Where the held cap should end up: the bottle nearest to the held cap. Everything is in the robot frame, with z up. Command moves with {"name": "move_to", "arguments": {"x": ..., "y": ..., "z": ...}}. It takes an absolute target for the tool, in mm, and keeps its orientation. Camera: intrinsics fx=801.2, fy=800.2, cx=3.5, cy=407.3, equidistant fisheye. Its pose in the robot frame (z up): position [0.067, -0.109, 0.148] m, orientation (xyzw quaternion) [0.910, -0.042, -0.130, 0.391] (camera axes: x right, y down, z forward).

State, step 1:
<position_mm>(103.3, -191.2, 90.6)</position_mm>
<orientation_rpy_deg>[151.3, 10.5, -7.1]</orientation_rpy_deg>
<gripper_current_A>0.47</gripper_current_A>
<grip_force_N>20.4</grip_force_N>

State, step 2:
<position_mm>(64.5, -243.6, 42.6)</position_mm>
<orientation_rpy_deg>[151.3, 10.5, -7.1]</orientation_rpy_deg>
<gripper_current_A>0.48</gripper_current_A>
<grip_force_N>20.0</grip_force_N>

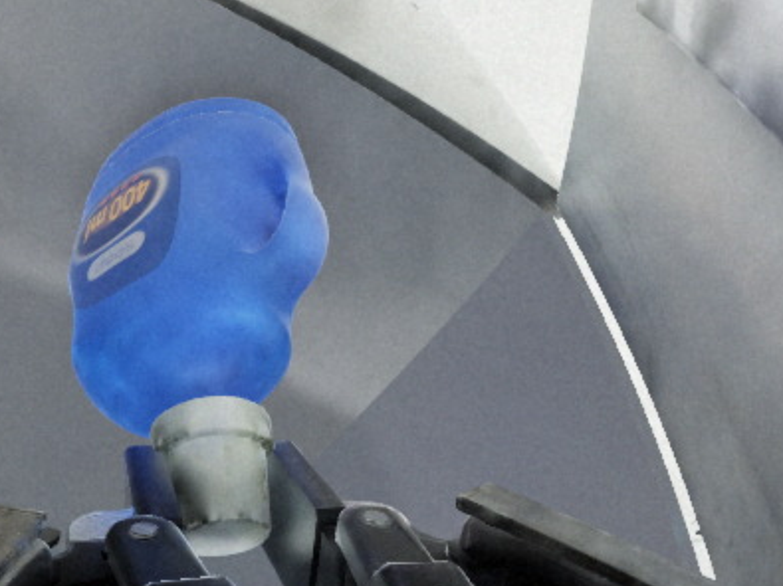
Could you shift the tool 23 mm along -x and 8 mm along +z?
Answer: {"name": "move_to", "arguments": {"x": 41.5, "y": -243.6, "z": 50.6}}
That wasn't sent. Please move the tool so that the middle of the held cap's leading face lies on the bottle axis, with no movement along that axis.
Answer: {"name": "move_to", "arguments": {"x": 58.7, "y": -247.4, "z": 42.6}}
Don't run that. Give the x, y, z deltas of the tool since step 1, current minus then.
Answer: (-38.8, -52.4, -48.0)
